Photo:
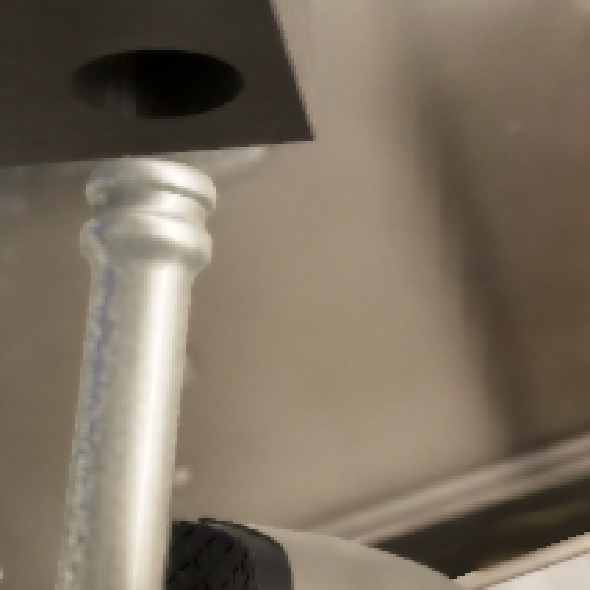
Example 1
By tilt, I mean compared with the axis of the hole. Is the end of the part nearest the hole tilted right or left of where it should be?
right
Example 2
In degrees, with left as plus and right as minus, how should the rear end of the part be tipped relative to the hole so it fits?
-5.8°
